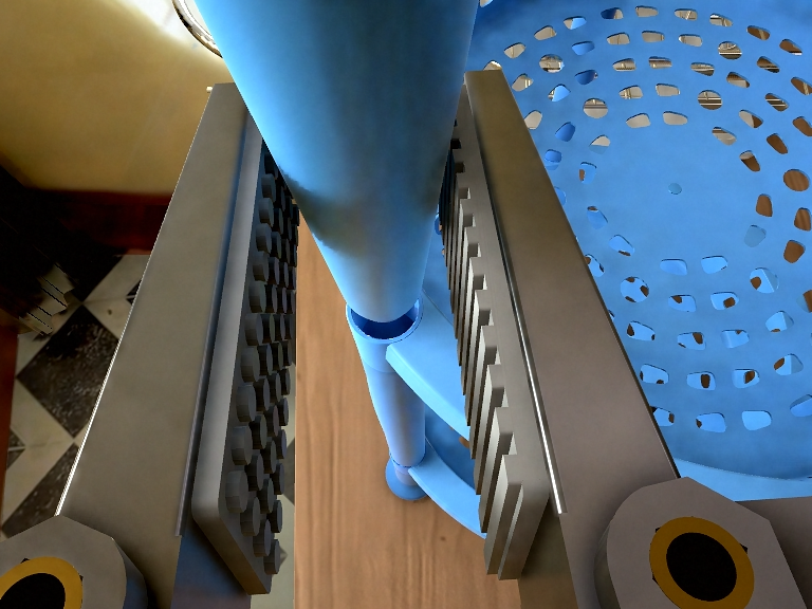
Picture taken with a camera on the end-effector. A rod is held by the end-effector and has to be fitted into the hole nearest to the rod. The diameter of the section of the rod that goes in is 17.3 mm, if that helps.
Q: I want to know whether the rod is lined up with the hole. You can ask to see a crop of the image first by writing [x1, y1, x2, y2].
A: [250, 150, 540, 440]
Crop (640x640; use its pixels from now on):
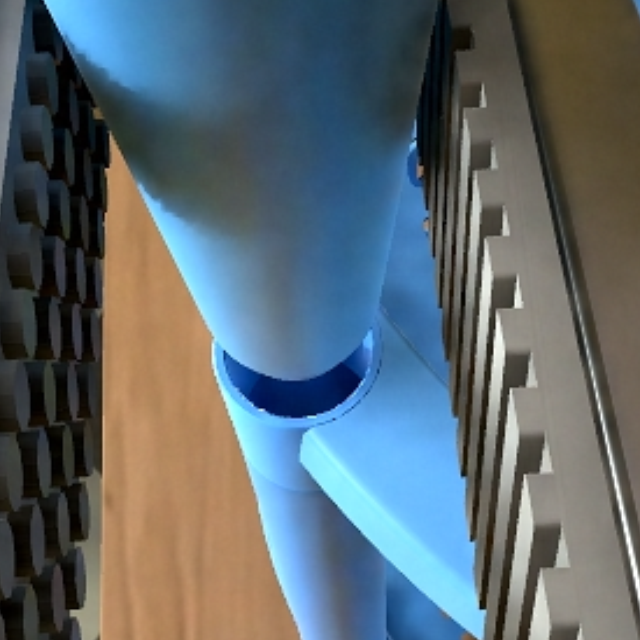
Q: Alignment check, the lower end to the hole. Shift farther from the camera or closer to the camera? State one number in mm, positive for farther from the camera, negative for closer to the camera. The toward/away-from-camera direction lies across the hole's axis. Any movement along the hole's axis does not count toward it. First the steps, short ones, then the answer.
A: Lower end at (293, 315), hole at (298, 347)
Gap along the axis ≈ 5.4 mm
Pushed straight in, it lands at (296, 331)
Its miss has a component of 15.9 px farther from the camera
Scale that way ≈ 6.95 px/mm
Offset = 15.9 / 6.95 = 2.3 mm
So: -2.3
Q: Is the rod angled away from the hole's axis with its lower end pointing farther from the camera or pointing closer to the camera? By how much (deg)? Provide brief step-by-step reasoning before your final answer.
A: Lower end at (293, 315)
50 mm back along its center line: (281, 224)
If it were straight, that would be at (261, 111)
The difference has a component of 107.5 px closer to the camera
At about 9.05 px/mm, that's 107.5 / 9.05 = 11.9 mm
Its top leans asin(11.9 / 50) = 14° that way, so its lower end points farther from the camera
So: 14 deg farther
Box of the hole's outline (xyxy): [225, 281, 371, 416]
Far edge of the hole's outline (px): (287, 281)
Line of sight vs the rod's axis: 10 deg
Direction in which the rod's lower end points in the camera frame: [-0.01, 0.16, 0.99]
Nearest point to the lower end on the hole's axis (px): (295, 331)
